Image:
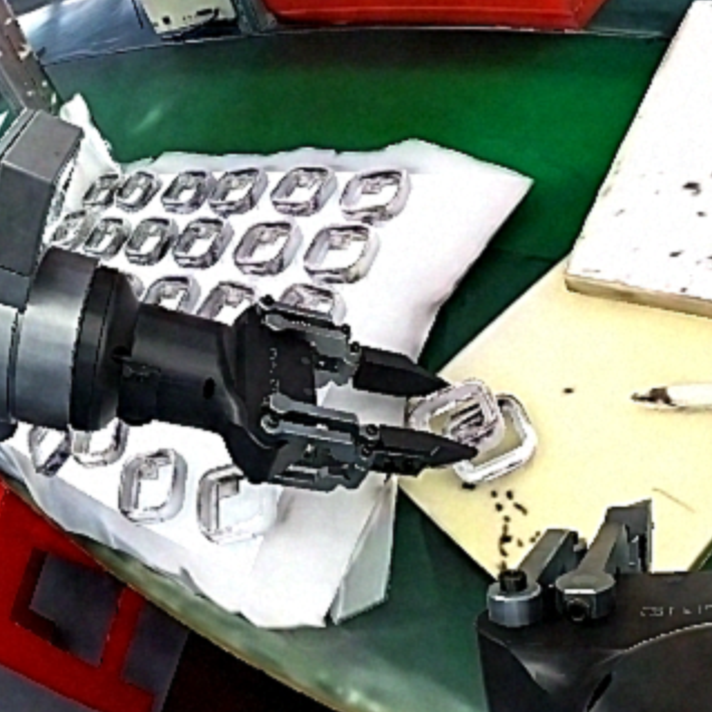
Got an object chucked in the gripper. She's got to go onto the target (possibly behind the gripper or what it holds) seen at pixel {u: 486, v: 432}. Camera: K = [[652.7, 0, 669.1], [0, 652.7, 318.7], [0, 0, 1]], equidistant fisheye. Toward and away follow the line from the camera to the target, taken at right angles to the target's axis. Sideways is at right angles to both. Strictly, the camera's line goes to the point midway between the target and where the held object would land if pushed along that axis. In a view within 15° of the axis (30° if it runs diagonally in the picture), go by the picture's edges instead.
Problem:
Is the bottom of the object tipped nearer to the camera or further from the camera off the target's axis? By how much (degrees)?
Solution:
nearer, 7°

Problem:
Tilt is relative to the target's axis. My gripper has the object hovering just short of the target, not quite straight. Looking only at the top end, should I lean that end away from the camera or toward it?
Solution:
Toward the camera.

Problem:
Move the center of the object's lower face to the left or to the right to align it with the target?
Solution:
right

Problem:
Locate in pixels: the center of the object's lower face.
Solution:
(458, 428)

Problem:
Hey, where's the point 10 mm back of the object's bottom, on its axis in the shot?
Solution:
(452, 418)

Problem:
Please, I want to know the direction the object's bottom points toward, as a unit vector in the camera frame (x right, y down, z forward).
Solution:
[0.09, 0.66, 0.75]

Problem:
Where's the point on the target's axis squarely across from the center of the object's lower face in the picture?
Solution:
(481, 424)

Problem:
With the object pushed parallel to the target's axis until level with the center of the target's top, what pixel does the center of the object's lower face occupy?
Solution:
(464, 436)

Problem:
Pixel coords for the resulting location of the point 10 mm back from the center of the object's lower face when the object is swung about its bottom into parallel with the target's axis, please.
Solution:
(453, 419)
